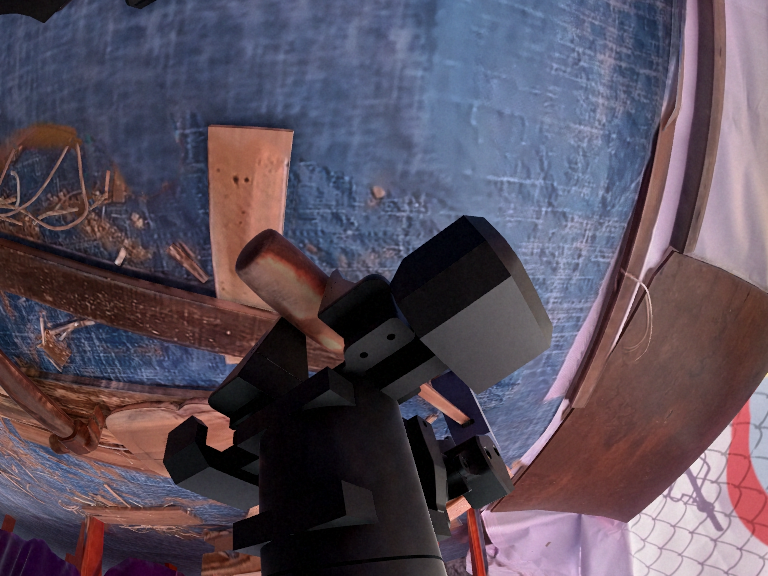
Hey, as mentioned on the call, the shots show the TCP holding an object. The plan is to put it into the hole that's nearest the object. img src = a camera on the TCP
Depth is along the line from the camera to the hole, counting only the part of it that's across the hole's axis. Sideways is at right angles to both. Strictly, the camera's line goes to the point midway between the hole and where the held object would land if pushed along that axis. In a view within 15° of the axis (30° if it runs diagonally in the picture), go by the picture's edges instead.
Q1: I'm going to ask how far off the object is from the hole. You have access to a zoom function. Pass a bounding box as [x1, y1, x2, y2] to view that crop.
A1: [400, 370, 500, 470]
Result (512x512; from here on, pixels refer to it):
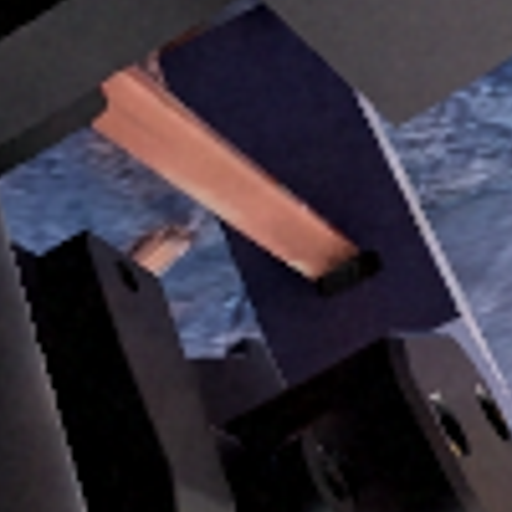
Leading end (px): [336, 264]
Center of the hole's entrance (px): [349, 273]
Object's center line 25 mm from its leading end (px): [279, 220]
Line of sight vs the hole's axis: 31°
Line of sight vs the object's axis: 31°
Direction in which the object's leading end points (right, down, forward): [0.57, 0.59, 0.58]
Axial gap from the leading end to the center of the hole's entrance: 1.9 mm
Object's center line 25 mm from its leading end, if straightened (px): [295, 203]
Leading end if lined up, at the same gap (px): [346, 269]
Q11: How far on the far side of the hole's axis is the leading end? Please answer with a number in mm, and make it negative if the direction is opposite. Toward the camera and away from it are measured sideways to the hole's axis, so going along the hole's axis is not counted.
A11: 2.1
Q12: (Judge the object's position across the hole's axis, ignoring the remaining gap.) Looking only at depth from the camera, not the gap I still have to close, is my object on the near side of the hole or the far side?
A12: It's on the far side.
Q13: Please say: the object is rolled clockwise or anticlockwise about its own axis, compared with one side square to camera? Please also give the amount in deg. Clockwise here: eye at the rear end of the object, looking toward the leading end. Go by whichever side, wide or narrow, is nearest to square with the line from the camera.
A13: 24° clockwise
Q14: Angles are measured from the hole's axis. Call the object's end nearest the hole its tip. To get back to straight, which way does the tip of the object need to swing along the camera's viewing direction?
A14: Toward the camera
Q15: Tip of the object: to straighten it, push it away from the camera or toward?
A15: Toward
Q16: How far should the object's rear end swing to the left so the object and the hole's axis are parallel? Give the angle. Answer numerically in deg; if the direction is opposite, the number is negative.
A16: -9
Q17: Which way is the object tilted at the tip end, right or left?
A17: Right
